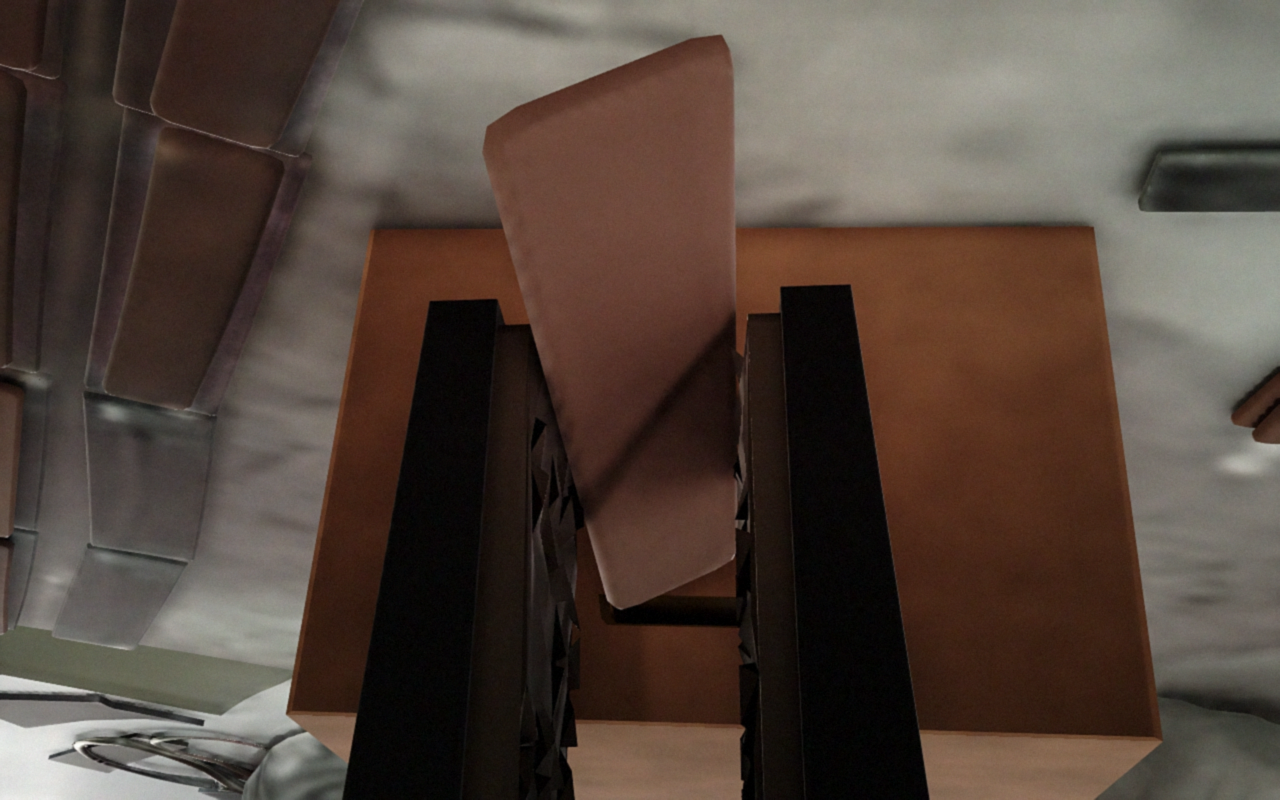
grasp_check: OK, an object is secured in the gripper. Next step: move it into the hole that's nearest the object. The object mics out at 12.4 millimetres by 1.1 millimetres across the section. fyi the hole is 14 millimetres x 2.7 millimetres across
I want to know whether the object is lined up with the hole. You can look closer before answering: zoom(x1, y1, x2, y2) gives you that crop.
zoom(510, 330, 890, 710)
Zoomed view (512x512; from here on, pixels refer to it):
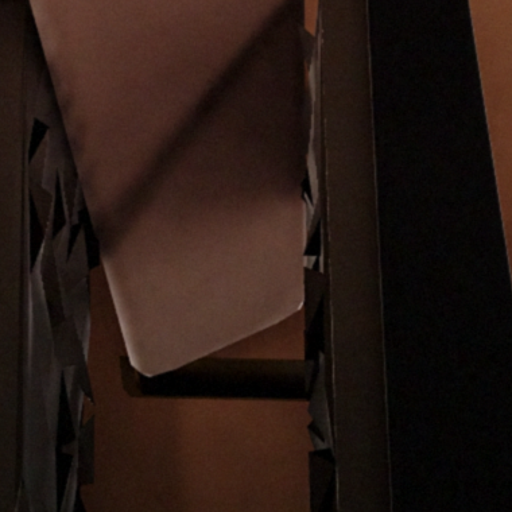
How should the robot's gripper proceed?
Turn the object 27 degrees clockwise, as seen from its tail end. Then guide it straight in.
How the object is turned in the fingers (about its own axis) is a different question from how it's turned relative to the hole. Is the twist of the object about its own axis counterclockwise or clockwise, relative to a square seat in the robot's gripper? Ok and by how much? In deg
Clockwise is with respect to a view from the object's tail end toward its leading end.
25 degrees counterclockwise
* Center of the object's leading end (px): [223, 342]
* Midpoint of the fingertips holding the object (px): [190, 106]
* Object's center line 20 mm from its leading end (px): [207, 221]
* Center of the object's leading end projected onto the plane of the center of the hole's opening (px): [230, 385]
